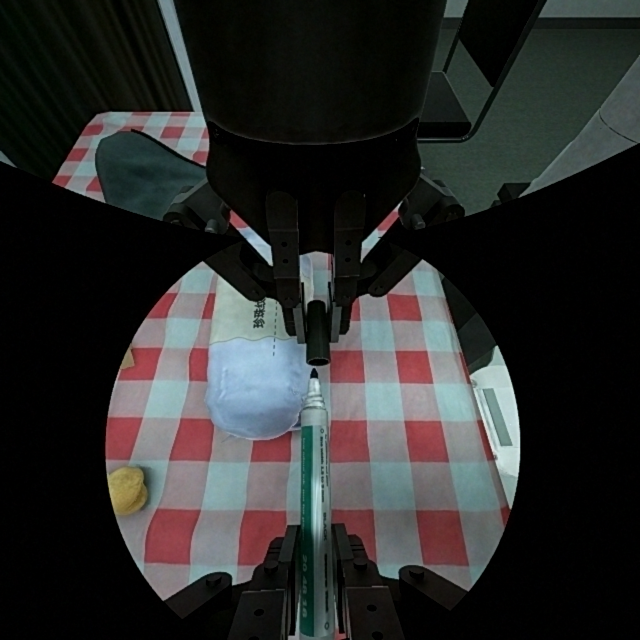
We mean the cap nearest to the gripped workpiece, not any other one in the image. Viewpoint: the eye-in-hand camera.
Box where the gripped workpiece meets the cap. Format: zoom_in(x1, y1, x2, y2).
zoom_in(250, 330, 350, 430)
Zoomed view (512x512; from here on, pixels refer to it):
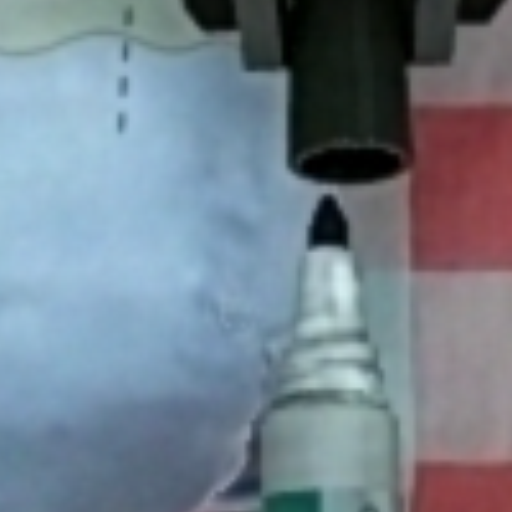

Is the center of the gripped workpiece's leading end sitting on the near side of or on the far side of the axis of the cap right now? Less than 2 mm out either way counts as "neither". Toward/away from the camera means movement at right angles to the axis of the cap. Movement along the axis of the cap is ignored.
neither

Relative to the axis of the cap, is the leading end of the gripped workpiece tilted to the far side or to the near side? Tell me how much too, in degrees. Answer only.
0 degrees

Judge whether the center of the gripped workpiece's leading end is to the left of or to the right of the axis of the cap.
Left

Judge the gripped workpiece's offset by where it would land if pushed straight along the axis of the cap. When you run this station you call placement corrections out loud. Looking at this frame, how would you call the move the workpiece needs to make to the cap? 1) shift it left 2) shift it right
2
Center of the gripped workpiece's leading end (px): (328, 195)
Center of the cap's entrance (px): (351, 164)
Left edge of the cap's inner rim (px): (301, 166)
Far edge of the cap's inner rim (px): (352, 181)
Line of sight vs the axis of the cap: 70 degrees
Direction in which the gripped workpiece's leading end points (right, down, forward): [-0.02, -0.88, 0.48]
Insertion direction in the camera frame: [-0.04, -0.88, 0.47]
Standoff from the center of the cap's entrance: 3.9 mm
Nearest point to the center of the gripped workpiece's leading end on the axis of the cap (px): (353, 194)
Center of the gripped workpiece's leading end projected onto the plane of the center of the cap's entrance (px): (327, 165)
